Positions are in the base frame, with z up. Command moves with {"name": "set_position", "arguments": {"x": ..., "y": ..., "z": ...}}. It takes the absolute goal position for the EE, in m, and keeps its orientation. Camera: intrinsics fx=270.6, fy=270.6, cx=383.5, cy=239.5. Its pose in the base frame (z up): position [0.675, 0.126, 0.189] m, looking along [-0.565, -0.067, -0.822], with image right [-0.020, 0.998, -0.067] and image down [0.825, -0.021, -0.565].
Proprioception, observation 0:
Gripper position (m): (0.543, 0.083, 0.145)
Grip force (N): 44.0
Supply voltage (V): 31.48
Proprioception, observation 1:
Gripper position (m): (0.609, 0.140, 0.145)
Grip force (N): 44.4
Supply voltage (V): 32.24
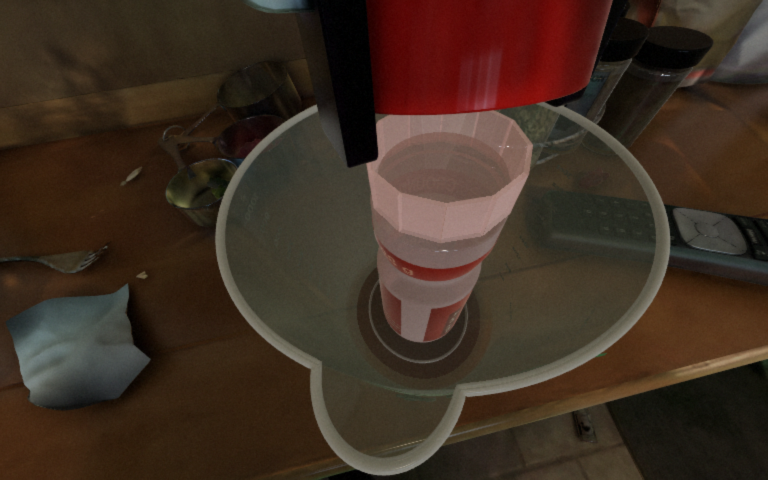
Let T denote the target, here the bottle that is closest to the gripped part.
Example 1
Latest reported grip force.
44.4 N
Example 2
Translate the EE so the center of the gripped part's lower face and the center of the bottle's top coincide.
{"name": "set_position", "arguments": {"x": 0.609, "y": 0.140, "z": 0.129}}
